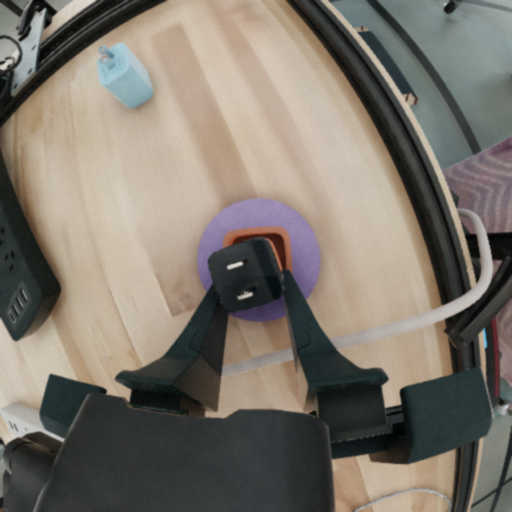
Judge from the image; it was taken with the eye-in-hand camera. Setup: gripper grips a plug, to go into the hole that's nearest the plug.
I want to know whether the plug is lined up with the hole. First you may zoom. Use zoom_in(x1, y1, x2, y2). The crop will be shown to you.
zoom_in(180, 210, 310, 340)
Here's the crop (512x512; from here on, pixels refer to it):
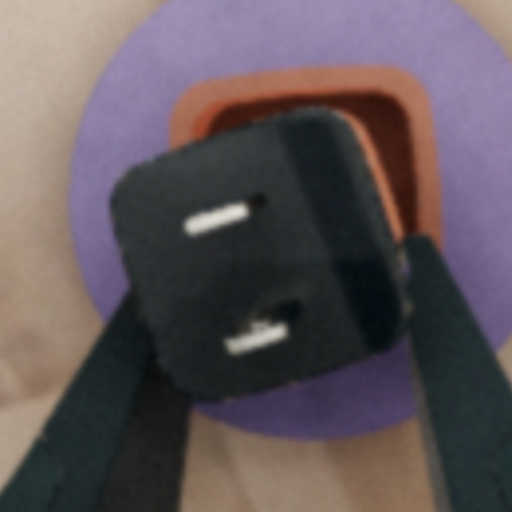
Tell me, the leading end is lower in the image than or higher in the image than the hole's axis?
lower
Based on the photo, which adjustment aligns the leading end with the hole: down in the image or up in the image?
up
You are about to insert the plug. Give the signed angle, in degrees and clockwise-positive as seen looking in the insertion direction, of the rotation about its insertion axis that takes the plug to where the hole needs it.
+14°
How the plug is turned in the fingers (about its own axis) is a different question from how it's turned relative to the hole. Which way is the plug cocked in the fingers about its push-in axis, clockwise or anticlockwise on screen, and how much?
anticlockwise, 13°
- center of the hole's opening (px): [304, 200]
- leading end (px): [292, 227]
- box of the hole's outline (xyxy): [186, 81, 425, 315]
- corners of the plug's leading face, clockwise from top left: [165, 164], [360, 99], [422, 292], [227, 351]
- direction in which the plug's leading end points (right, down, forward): [0.10, -0.05, 0.99]
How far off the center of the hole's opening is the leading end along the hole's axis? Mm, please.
Hard to tell from nearly end-on: probably 0 to 12 mm. A side view would help.
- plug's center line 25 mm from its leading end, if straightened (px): [271, 243]
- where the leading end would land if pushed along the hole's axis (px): [295, 226]
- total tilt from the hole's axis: 1°
